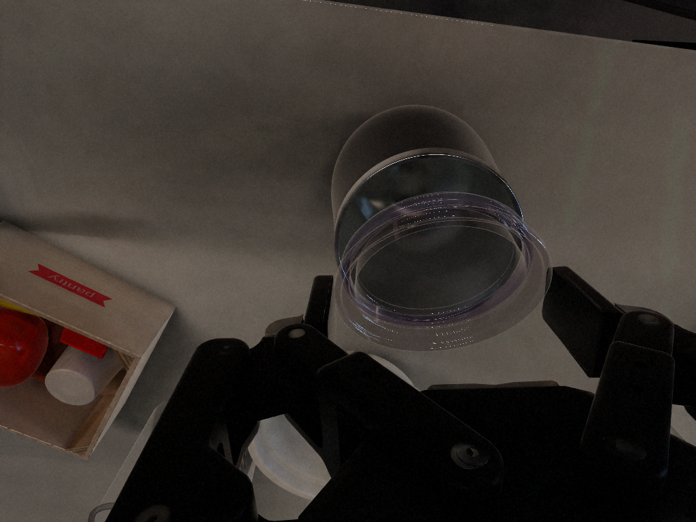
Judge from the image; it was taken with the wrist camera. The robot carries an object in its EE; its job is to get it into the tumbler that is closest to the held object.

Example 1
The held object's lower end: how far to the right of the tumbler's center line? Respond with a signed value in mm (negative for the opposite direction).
0.4

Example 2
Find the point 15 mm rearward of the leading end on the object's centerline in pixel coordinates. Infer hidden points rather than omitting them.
(439, 291)

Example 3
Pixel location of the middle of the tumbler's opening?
(427, 246)

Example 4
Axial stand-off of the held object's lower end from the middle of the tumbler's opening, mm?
12.4 mm

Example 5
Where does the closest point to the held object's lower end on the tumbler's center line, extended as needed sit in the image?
(432, 261)

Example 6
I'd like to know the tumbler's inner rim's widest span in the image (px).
182 px

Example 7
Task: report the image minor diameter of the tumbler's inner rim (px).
157 px

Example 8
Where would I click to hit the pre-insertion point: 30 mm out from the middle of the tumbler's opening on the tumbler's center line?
(439, 285)

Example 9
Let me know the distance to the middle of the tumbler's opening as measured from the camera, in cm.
18.1 cm

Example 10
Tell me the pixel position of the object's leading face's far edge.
(449, 310)

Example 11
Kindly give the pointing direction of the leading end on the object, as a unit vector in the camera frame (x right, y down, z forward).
[-0.02, -0.73, 0.68]

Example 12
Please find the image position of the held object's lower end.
(433, 261)

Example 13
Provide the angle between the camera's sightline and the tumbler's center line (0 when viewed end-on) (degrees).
28 deg

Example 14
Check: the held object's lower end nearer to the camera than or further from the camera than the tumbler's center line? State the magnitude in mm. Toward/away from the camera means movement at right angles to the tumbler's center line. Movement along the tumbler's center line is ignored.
further, 0.3 mm

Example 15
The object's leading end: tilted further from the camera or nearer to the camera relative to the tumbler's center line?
nearer

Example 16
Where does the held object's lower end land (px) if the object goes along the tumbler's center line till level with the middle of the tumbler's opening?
(428, 247)
